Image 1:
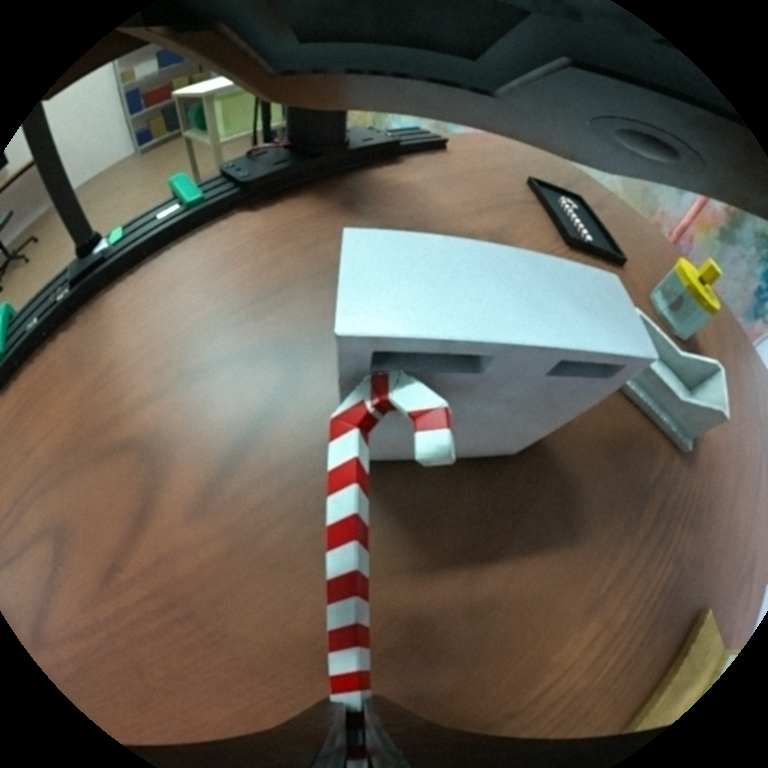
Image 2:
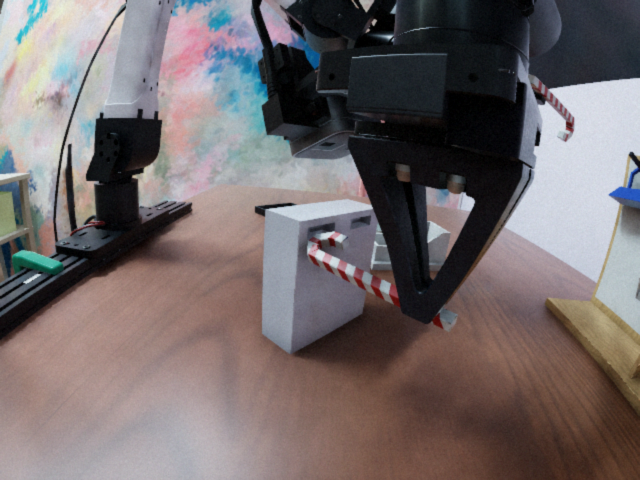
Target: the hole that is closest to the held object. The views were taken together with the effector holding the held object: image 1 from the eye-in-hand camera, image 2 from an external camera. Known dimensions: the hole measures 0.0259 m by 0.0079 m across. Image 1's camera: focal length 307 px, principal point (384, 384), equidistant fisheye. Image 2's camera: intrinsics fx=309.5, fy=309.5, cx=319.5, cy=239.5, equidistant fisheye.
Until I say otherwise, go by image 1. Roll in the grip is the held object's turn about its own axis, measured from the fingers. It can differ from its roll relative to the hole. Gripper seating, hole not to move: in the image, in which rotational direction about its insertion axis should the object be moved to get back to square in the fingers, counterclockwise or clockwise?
Clockwise

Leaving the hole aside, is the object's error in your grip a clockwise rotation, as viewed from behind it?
No

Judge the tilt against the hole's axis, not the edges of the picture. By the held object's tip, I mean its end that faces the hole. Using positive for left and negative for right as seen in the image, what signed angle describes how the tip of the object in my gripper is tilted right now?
-2°

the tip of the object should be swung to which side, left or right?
left

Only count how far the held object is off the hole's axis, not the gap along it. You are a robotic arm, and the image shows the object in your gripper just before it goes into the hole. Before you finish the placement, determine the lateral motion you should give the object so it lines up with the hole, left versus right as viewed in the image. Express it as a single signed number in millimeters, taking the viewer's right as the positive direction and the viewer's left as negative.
+9.6 mm

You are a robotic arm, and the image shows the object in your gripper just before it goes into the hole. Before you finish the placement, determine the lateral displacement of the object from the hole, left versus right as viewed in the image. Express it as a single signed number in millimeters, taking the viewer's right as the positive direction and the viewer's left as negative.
-9.6 mm

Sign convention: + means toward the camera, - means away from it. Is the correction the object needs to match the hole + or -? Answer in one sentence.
The correction is +.

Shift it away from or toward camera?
Toward

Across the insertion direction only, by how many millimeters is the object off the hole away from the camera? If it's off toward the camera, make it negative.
+3.2 mm

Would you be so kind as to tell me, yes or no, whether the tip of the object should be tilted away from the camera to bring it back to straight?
Yes

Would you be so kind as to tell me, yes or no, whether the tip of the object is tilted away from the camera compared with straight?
No

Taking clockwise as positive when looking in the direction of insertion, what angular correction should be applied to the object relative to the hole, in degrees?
25°

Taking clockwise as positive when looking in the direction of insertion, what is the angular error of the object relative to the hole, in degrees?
-25°
